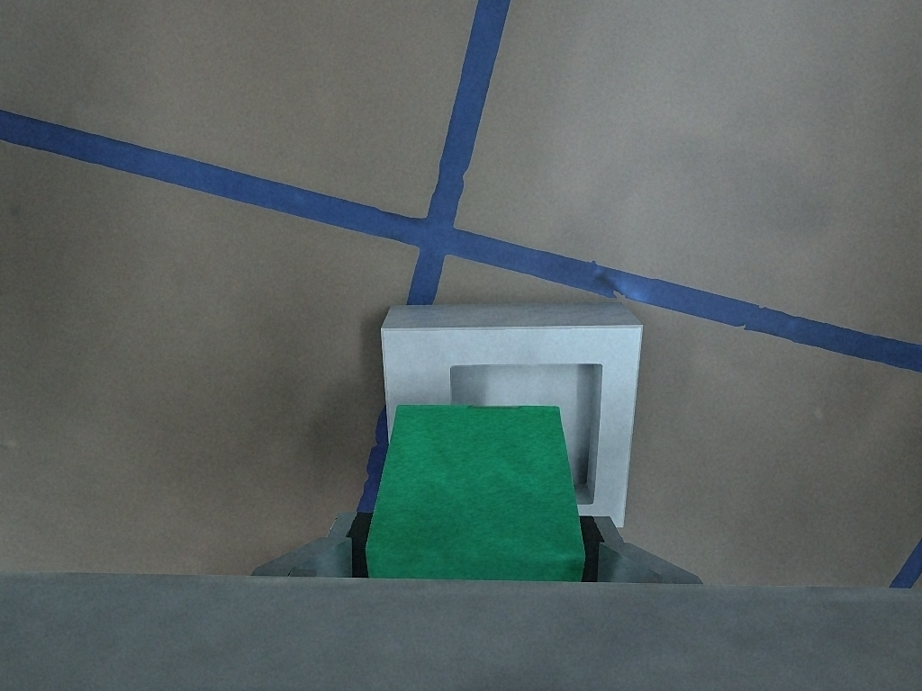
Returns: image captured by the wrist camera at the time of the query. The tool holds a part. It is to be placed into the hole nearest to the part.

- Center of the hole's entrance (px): (524, 438)
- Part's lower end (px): (477, 472)
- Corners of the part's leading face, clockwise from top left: (395, 404), (561, 405), (547, 530), (404, 529)
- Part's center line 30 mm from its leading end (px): (479, 554)
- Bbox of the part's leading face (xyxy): [395, 404, 561, 530]
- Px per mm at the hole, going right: 2.9
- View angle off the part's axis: 44°
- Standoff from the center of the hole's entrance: 26.6 mm
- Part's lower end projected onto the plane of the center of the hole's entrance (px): (475, 430)
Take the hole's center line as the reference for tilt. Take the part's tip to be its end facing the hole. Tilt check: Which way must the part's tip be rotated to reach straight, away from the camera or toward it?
The tip must be rotated 11° away from the camera.
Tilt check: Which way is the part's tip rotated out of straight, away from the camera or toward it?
The tip is rotated 11° toward the camera.
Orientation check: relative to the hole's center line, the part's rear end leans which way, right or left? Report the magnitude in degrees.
Left, 1°
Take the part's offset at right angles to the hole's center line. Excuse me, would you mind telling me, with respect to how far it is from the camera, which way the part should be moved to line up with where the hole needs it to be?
Farther from the camera
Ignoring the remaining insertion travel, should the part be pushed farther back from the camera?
Yes.
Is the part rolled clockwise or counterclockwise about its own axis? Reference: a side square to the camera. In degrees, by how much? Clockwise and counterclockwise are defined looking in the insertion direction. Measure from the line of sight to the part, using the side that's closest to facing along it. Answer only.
Clockwise, 2°
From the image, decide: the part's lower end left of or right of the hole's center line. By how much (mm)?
Left, 16.7 mm
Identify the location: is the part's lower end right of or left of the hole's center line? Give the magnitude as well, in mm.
Left, 16.7 mm
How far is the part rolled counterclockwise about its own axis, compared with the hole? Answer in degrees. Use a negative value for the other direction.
-1
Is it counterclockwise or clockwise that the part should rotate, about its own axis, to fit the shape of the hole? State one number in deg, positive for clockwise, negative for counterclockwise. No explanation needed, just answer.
-1
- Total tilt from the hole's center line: 11°
